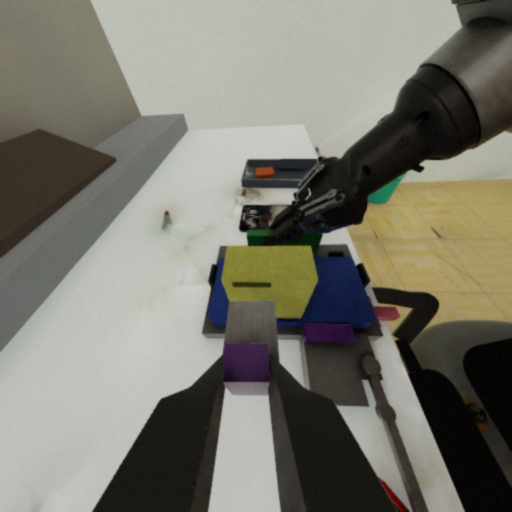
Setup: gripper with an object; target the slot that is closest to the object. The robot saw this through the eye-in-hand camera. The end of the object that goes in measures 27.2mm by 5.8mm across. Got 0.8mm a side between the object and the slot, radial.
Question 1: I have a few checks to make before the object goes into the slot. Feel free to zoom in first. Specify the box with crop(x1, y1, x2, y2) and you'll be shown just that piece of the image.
crop(190, 200, 390, 400)
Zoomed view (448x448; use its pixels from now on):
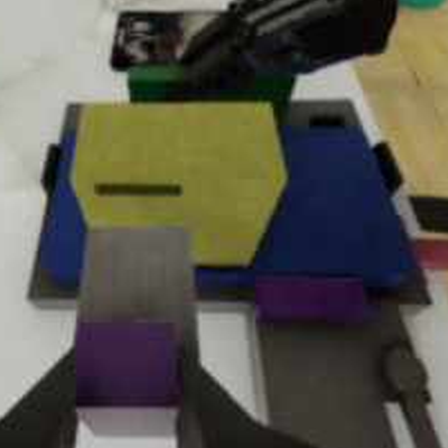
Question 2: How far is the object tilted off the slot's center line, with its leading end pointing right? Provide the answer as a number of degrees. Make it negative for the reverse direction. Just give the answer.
-1
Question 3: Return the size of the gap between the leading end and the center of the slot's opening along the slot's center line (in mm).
20.3
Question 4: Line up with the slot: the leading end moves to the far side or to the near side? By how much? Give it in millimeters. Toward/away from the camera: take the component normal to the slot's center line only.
13.8 mm to the far side
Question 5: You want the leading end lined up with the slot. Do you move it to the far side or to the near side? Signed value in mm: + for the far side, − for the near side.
13.8
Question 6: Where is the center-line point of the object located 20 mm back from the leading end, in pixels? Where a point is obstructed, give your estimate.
[137, 307]
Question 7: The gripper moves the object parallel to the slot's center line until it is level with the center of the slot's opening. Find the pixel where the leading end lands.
[142, 167]
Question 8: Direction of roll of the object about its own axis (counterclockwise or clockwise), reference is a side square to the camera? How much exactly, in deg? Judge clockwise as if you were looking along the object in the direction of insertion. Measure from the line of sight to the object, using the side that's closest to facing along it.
4 deg counterclockwise
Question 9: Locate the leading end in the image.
[139, 230]
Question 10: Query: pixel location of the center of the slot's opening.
[138, 190]
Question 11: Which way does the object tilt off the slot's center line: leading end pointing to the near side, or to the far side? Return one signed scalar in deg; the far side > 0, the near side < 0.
6
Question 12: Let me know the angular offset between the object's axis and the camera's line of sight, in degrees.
60
